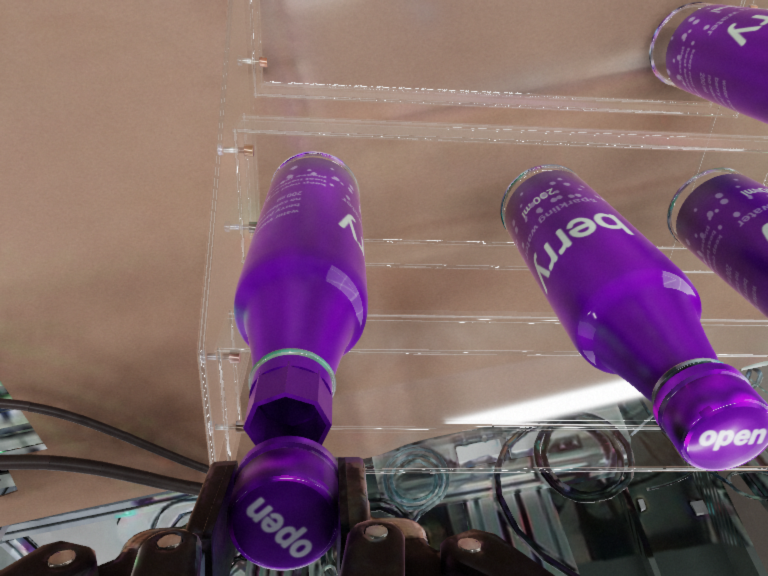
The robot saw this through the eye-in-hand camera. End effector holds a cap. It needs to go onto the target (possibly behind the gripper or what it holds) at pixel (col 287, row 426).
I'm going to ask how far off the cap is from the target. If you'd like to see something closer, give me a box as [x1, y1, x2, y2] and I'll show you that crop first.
[130, 296, 410, 576]
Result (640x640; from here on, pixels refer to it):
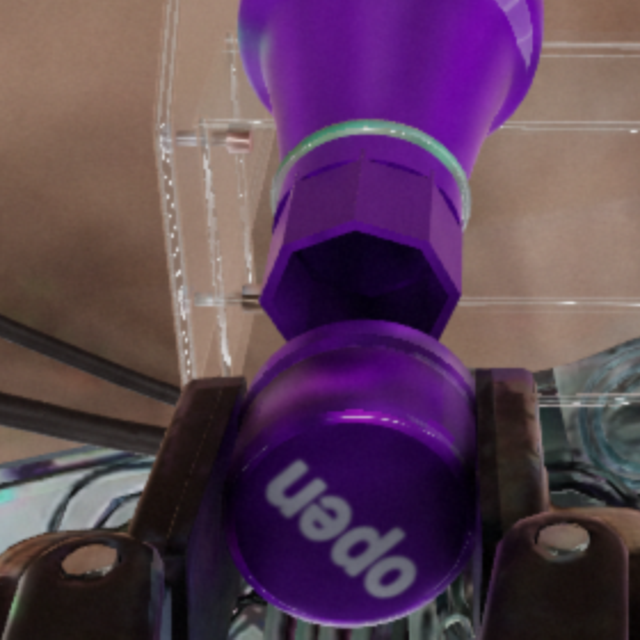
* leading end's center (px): (363, 430)
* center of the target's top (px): (361, 299)
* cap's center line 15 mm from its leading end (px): (353, 509)
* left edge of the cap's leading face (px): (238, 421)
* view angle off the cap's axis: 33.1°
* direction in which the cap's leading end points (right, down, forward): [-0.08, -0.25, 0.96]
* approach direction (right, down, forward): [-0.06, -0.49, 0.87]
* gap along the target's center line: 9.1 mm
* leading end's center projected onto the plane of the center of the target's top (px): (369, 373)

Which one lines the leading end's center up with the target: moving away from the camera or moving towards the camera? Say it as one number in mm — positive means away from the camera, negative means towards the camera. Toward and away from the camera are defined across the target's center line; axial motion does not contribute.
-12.1

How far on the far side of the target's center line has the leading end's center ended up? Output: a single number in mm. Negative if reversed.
12.1

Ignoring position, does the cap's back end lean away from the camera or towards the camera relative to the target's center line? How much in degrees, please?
towards, 14.7°

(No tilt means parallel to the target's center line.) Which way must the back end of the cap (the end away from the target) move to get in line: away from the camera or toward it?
Away from the camera

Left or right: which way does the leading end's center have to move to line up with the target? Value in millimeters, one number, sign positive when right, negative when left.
-2.0
